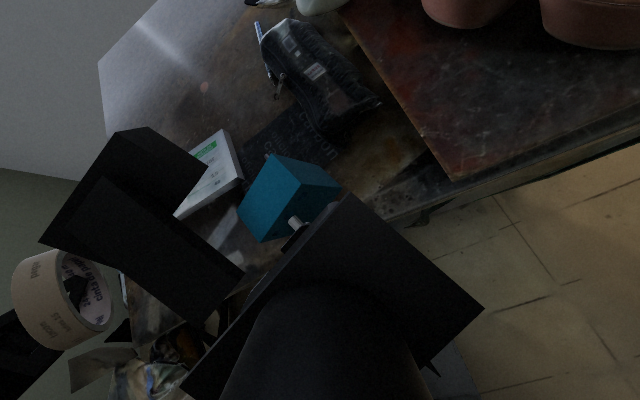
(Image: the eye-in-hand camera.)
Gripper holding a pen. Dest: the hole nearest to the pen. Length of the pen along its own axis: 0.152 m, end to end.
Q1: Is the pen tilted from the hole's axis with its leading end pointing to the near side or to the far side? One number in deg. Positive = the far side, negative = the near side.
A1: +0.8

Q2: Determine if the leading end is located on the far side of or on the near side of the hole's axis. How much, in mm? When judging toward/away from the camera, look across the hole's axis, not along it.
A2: Can't tell exactly from this view: somewhere between 3 mm to the near side and 7 mm to the far side. I'd look again from closer, or from another side.

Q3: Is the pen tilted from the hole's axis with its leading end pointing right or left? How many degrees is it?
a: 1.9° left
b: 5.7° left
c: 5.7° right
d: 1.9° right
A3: a

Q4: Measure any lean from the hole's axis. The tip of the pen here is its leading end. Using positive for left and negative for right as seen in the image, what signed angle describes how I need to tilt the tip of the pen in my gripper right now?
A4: -1.9°

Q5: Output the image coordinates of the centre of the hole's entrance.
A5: (288, 215)

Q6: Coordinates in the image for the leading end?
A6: (292, 219)

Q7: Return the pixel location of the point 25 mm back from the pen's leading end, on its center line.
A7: (310, 238)

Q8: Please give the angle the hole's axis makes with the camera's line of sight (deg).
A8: 66.2°

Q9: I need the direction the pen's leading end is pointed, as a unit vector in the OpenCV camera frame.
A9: [-0.68, -0.64, 0.37]

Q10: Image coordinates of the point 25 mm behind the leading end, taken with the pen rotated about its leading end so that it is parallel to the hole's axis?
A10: (309, 239)

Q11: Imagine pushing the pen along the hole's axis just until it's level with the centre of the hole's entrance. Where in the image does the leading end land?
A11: (289, 215)
